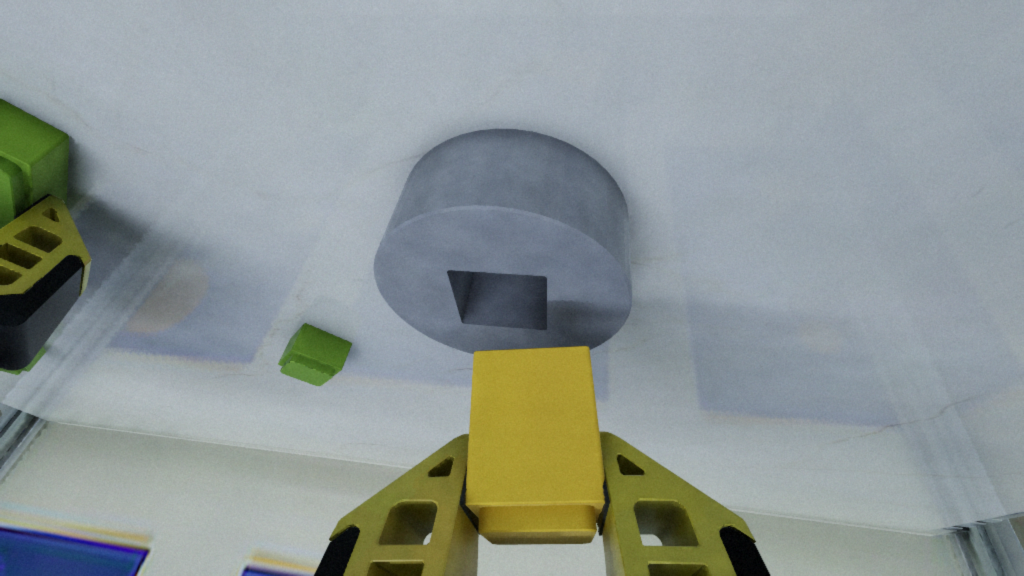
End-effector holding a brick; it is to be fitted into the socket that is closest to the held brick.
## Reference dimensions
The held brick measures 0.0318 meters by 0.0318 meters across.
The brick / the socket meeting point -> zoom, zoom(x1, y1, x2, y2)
zoom(290, 80, 780, 570)
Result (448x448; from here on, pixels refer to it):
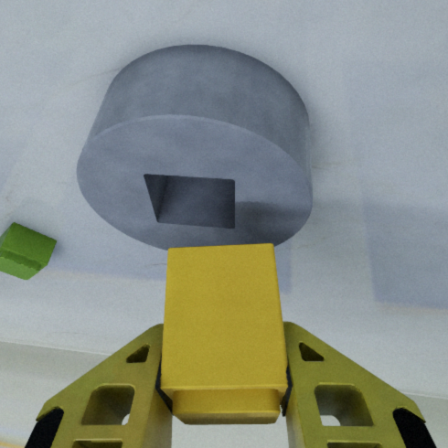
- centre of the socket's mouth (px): (192, 203)
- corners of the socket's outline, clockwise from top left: (142, 173), (235, 179), (234, 228), (157, 222)
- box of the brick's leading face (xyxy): [167, 242, 273, 288]
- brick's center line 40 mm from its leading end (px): (227, 404)
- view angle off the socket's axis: 56.1 deg
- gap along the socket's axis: 0.029 m
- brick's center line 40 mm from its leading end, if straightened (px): (208, 402)
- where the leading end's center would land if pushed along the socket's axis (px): (230, 196)
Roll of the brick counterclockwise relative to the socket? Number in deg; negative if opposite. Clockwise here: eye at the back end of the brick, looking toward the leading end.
1.7
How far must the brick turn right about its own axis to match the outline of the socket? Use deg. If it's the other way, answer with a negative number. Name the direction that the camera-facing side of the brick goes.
1.7
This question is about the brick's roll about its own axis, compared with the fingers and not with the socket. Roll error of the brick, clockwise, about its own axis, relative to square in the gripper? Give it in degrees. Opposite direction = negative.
-0.5
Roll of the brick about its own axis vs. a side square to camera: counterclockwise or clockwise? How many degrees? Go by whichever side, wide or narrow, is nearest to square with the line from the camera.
counterclockwise, 2.3 deg
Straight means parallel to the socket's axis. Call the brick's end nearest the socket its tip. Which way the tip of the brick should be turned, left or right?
It should be turned to the right.
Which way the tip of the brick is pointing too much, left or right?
It points too much to the left.
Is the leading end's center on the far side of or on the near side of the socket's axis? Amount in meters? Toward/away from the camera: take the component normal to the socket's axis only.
near side, 0.008 m
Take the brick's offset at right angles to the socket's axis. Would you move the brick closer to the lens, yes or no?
No
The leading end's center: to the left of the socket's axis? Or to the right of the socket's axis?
right
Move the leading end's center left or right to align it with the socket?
left
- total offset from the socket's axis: 0.016 m
